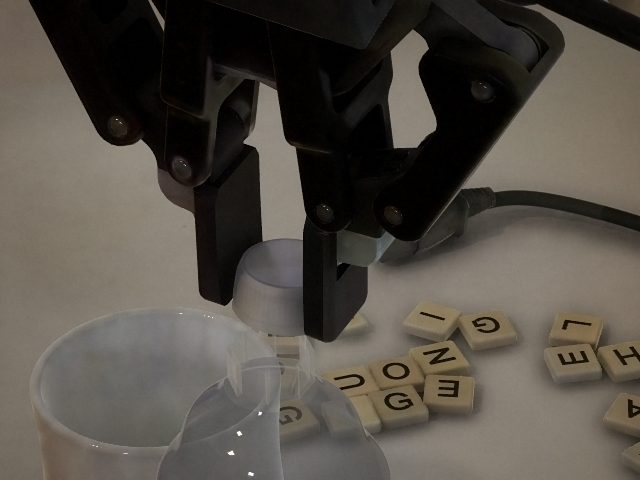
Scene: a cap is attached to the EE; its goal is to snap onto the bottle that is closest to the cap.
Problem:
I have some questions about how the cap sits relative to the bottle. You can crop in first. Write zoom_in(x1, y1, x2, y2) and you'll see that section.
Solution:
zoom_in(200, 180, 440, 420)
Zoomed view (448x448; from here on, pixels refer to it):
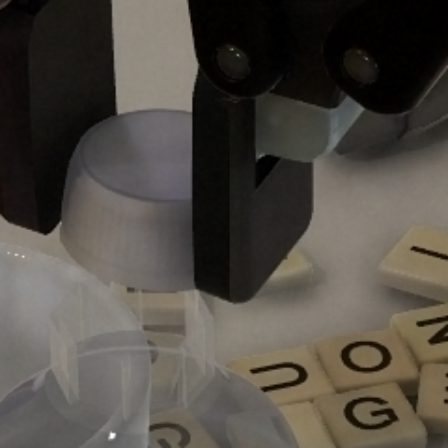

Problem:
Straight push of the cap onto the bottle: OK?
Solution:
Not yet. Swing the cap's top 4° left, pivoting on its leading end. Move the cap 4.6 mm left and 5.9 mm towards the camera. Then push it straight on.

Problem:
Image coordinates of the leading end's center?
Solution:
(162, 235)

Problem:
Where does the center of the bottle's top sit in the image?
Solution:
(130, 316)

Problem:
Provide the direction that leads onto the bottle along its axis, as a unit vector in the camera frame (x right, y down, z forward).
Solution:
[0.01, 0.85, 0.53]

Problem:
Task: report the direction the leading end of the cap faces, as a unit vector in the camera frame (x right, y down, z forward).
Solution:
[-0.05, 0.85, 0.52]

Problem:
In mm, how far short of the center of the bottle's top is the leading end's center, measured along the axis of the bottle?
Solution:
9.3 mm

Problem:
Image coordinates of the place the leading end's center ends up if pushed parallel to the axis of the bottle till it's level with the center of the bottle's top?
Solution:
(163, 290)

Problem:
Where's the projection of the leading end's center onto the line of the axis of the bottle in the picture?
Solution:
(129, 260)

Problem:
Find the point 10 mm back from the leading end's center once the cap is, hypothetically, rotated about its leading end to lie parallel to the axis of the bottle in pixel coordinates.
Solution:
(160, 174)
